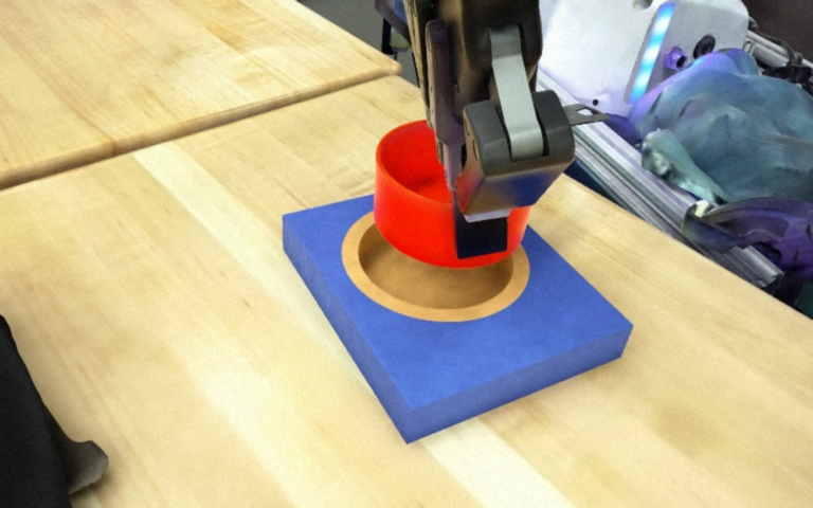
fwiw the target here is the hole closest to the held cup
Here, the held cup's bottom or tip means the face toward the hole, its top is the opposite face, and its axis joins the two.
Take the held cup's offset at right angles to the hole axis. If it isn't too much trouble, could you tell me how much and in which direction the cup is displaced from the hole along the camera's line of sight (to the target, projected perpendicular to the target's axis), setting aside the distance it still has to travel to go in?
12.6 mm away from the camera

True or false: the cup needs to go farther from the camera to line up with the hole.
False

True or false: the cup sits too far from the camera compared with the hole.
True

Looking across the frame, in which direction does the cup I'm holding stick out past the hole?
To the right.
